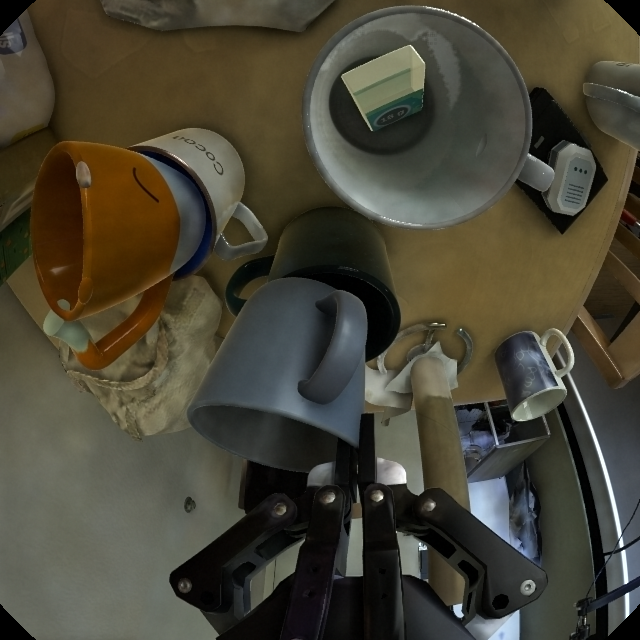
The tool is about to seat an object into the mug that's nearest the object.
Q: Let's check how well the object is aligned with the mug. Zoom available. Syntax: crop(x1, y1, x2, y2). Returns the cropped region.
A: crop(130, 160, 450, 480)
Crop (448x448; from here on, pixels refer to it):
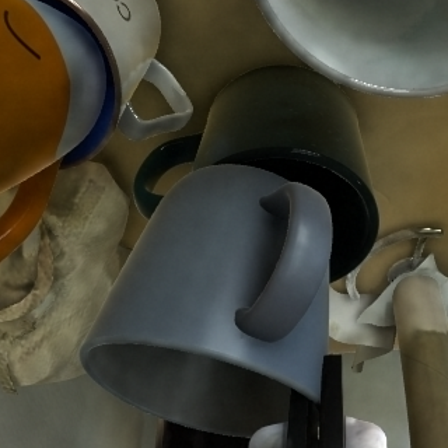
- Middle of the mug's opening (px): x=279, y=234
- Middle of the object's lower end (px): x=243, y=228
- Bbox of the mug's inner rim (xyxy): [187, 159, 370, 290]
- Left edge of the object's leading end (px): x=165, y=216
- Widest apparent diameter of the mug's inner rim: 184 px
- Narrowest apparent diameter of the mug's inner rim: 130 px
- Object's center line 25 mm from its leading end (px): x=232, y=271
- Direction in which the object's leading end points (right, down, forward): [0.16, -0.71, 0.68]
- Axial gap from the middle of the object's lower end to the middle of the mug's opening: 4.3 mm
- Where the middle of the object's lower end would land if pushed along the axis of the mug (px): x=244, y=222

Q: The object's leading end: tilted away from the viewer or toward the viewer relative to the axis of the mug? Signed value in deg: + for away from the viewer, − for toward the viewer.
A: -2

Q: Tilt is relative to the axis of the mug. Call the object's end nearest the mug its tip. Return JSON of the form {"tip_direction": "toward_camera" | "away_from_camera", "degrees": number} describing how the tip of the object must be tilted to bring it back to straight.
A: {"tip_direction": "away_from_camera", "degrees": 2}

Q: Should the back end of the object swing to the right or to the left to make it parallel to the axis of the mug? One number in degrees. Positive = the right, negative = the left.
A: 6

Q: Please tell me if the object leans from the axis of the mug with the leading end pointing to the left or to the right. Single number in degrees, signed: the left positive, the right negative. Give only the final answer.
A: -6

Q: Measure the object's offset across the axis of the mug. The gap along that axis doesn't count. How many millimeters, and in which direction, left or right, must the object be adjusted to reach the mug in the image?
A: 17.0 mm, right

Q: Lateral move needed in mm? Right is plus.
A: 17.0 mm

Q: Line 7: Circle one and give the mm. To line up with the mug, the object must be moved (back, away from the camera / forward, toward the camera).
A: Back, away from the camera, 6.5 mm
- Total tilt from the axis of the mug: 7 deg
